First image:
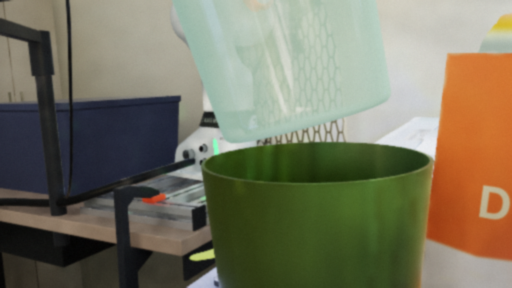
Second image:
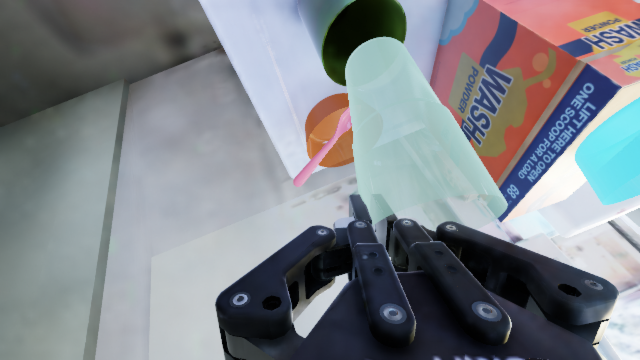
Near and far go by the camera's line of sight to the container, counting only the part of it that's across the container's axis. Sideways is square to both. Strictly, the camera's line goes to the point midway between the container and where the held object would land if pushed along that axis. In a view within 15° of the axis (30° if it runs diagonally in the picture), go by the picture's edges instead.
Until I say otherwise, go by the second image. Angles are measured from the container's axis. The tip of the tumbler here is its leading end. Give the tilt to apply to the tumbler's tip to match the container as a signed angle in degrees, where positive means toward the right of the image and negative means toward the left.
-13°
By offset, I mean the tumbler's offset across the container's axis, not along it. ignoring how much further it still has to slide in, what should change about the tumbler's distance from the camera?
make it closer
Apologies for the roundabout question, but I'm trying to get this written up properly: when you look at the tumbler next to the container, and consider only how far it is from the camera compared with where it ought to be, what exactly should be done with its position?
Move it closer to the camera
